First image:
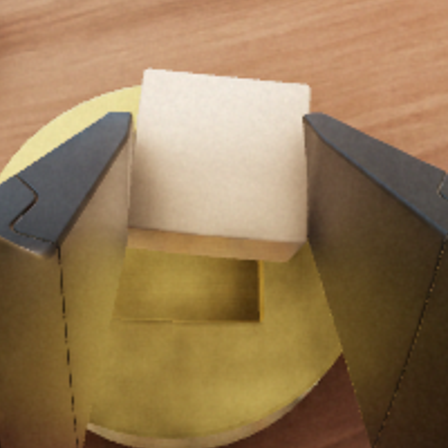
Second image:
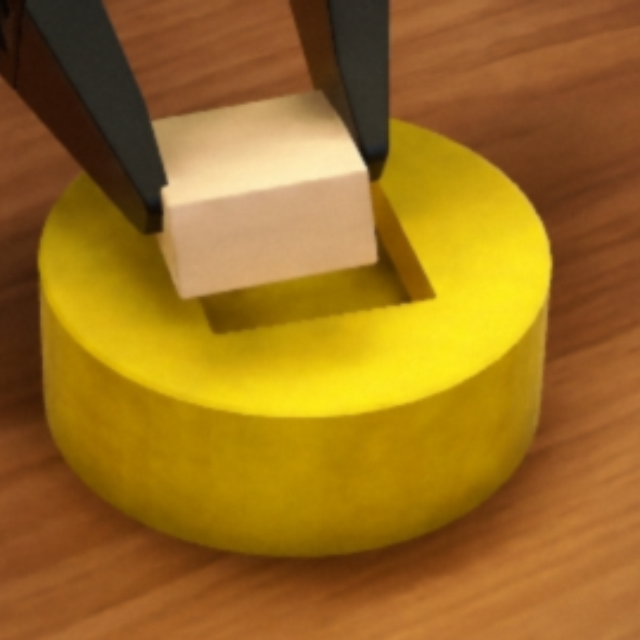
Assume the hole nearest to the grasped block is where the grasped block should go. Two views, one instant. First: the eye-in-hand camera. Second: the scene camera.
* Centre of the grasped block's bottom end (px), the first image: (213, 182)
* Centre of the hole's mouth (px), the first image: (172, 238)
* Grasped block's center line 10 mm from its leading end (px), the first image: (218, 164)
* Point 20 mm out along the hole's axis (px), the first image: (168, 188)
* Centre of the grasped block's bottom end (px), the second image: (260, 239)
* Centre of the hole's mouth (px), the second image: (295, 249)
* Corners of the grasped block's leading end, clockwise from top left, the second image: (146, 215), (336, 180), (379, 264), (179, 302)
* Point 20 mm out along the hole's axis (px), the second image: (297, 139)
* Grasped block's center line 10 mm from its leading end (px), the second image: (253, 178)
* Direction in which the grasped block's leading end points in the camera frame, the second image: [0.10, 0.86, 0.50]
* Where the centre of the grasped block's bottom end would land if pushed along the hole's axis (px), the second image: (260, 287)
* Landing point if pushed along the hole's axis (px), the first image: (212, 204)
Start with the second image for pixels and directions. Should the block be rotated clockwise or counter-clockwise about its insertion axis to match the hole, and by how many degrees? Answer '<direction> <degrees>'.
counter-clockwise 4
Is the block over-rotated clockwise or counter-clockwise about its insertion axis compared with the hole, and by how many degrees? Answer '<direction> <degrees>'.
clockwise 4
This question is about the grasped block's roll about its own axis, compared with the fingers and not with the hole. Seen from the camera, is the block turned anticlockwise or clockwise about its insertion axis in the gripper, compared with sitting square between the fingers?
Clockwise
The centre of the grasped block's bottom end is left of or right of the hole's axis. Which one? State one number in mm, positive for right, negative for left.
-5.1
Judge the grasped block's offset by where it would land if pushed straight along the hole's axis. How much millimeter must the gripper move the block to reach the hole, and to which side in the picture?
5.1 mm to the right
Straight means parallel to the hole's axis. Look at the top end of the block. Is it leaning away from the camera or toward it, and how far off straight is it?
Away from the camera, 9 degrees
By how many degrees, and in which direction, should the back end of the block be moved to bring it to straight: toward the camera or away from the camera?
9°, toward the camera
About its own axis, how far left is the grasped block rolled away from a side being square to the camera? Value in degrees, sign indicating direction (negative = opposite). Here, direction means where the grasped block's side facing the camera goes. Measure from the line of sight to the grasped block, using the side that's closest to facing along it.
-8
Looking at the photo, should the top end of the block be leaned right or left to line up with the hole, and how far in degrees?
Right, 7°
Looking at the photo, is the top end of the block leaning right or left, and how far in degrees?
Left, 7°
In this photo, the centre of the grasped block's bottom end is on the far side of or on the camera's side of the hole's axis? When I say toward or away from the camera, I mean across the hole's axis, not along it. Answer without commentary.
Camera's side
